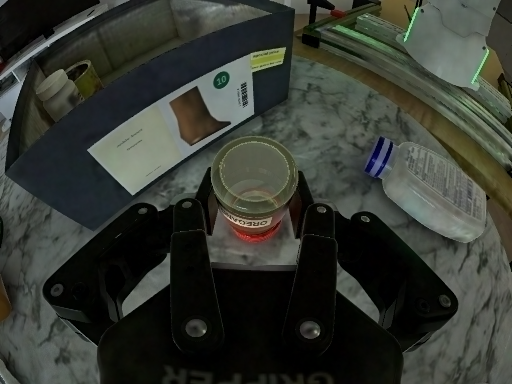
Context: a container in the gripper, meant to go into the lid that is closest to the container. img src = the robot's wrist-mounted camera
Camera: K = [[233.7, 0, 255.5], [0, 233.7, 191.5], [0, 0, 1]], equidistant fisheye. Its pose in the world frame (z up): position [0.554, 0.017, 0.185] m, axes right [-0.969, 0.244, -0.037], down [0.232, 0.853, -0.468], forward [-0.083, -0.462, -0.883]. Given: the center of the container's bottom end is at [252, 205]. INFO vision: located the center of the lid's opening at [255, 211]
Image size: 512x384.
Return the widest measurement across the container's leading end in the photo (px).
59 px

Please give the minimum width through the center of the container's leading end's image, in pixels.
55 px

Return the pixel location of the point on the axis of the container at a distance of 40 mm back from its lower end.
[254, 177]

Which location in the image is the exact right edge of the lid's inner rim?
[280, 208]

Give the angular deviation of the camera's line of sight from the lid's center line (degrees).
23°

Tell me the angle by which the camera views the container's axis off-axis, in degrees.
22°

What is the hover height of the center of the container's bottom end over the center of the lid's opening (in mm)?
28.0 mm

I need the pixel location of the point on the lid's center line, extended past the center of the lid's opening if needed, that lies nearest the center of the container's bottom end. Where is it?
[253, 195]

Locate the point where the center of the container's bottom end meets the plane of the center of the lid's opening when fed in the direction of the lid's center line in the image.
[254, 220]

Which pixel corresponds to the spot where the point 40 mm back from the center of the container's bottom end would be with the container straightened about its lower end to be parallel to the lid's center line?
[248, 173]

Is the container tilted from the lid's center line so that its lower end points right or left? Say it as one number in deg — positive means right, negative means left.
-4

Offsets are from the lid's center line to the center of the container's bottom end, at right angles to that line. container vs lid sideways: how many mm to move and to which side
1.5 mm, right

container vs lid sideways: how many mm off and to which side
1.5 mm, left

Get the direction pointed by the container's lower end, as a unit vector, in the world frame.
[0.06, -0.07, -1.00]

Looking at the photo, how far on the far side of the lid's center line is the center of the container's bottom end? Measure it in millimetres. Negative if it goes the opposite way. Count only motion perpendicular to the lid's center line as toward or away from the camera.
-7.6

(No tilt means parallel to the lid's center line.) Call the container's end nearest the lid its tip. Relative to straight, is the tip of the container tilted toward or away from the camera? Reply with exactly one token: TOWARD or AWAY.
AWAY

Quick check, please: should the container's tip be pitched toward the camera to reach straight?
Yes
